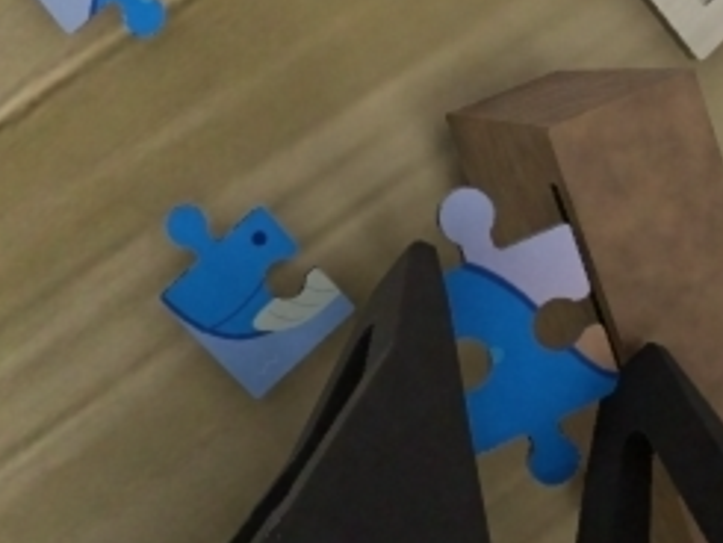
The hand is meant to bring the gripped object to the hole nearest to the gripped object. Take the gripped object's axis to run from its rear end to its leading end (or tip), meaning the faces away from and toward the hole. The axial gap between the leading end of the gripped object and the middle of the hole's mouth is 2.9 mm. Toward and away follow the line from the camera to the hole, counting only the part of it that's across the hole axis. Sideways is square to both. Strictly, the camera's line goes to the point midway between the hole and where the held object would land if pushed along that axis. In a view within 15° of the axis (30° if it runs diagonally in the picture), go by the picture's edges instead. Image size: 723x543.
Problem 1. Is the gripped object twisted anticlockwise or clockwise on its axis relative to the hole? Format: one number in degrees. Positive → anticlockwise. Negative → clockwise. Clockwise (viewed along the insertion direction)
0
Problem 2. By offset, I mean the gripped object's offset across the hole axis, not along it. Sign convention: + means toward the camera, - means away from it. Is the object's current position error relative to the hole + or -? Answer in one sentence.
The error is +.
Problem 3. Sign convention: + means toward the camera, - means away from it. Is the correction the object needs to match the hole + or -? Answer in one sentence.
The correction is -.
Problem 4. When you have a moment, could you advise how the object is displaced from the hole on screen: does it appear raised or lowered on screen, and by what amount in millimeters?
Raised, 4 mm
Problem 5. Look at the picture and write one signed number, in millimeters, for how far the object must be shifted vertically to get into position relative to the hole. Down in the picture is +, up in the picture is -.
+4 mm
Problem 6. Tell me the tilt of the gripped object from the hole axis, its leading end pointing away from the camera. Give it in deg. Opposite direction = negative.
1
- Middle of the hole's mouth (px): (604, 327)
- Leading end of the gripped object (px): (593, 305)
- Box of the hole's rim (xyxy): [549, 183, 655, 460]
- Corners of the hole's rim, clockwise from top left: (549, 183), (556, 185), (655, 460), (646, 454)
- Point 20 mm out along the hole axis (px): (500, 376)
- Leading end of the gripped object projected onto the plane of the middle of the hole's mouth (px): (609, 298)
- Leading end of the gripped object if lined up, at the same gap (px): (589, 334)
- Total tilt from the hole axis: 1 degree
